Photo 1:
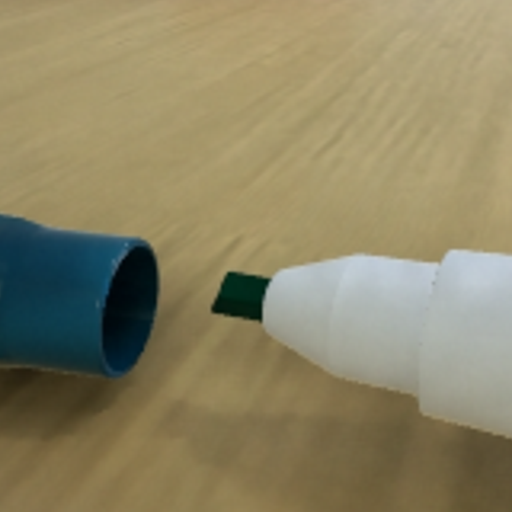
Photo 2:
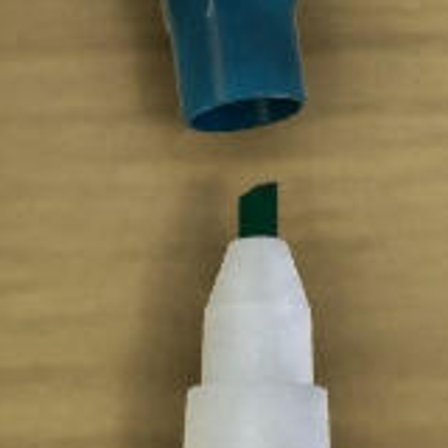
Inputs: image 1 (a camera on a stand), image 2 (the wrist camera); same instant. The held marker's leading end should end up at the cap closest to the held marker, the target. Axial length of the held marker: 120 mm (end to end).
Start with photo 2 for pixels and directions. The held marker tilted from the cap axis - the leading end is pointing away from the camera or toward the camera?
away
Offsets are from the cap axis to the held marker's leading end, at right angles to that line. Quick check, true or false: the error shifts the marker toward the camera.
True
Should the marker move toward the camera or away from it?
away
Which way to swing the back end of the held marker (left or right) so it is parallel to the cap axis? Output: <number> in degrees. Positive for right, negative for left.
8
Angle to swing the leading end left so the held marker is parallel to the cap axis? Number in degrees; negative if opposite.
8
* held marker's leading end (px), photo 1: [210, 293]
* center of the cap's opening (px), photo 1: [131, 308]
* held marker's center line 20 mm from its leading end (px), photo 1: [396, 327]
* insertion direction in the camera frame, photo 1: [-0.99, -0.11, 0.07]
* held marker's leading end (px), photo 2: [262, 180]
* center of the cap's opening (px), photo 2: [245, 114]
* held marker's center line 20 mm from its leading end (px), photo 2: [260, 353]
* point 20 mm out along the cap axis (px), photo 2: [268, 284]
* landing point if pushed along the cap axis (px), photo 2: [252, 107]
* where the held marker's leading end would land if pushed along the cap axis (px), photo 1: [131, 284]
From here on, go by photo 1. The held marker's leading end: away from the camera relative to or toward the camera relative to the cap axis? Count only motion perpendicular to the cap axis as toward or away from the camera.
toward
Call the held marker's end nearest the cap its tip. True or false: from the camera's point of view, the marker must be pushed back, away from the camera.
True
